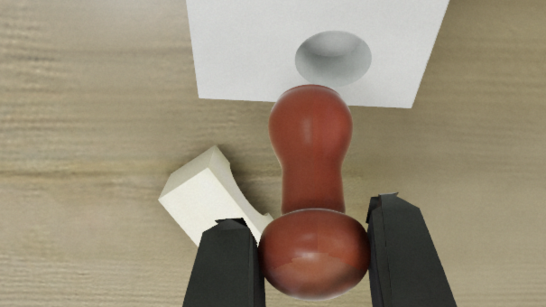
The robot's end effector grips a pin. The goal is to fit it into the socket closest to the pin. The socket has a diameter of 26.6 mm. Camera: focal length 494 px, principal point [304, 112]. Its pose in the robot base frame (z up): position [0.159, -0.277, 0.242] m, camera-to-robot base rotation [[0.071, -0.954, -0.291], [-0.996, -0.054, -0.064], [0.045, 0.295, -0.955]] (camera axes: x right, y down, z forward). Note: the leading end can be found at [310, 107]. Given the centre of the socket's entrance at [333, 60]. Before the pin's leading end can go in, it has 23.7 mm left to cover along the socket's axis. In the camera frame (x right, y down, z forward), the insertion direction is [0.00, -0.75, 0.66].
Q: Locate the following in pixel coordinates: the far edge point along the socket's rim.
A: [333, 87]

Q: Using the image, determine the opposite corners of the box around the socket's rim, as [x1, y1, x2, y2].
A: [294, 30, 371, 87]

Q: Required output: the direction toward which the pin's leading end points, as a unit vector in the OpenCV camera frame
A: [-0.01, -0.77, 0.64]

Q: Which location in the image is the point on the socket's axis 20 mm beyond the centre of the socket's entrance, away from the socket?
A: [335, 103]

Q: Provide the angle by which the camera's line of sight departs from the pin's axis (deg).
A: 49.4

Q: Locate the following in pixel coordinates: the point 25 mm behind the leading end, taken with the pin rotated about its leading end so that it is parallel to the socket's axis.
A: [310, 174]

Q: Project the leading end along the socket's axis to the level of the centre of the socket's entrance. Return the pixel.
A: [309, 55]

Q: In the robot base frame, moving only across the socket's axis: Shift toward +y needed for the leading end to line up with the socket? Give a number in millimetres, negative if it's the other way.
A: -8

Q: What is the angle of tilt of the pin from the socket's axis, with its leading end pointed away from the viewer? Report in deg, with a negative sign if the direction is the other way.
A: -1.2

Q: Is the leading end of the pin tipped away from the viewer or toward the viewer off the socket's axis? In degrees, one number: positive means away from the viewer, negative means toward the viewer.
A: -1.2

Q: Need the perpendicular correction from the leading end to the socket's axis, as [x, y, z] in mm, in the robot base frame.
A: [-1.4, -8.4, -0.9]

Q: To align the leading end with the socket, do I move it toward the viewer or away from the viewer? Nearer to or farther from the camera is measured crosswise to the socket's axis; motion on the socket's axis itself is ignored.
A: Away

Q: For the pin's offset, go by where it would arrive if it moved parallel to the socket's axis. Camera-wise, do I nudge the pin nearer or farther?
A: farther

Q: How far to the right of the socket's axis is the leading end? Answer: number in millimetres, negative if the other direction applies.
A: -8
